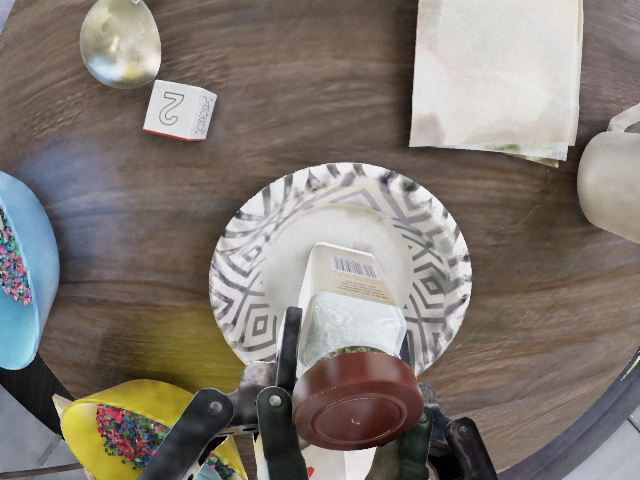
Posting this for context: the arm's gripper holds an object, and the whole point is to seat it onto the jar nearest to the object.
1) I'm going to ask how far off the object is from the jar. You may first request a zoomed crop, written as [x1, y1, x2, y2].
[290, 290, 460, 460]
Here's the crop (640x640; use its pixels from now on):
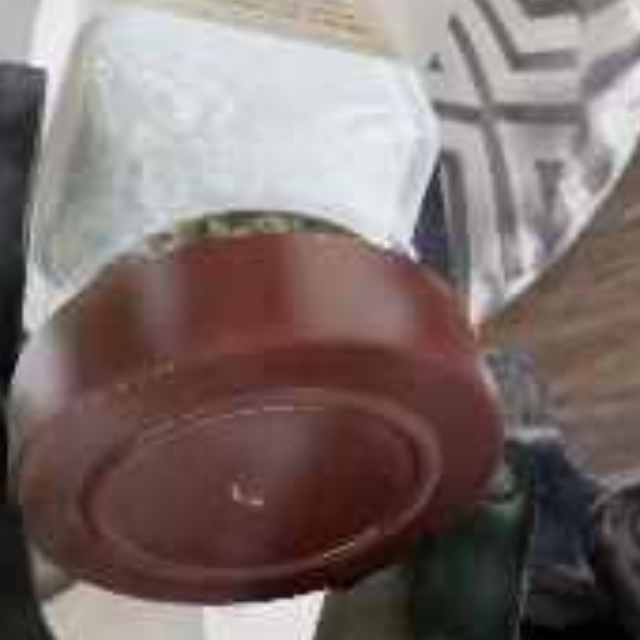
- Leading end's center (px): [245, 390]
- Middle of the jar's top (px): [240, 349]
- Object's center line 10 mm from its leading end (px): [259, 475]
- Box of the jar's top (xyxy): [42, 190, 432, 478]
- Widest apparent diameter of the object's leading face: 465 px
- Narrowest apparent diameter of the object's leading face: 273 px
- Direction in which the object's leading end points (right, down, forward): [-0.04, -0.43, 0.90]
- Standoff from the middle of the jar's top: 0.0061 m
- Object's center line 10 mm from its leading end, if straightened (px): [257, 465]
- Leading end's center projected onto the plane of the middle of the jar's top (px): [239, 349]

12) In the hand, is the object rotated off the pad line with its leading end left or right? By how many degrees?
Left, 2°

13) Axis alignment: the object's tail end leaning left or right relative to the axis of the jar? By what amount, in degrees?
0°

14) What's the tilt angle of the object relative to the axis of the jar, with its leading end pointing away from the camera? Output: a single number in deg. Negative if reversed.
-9
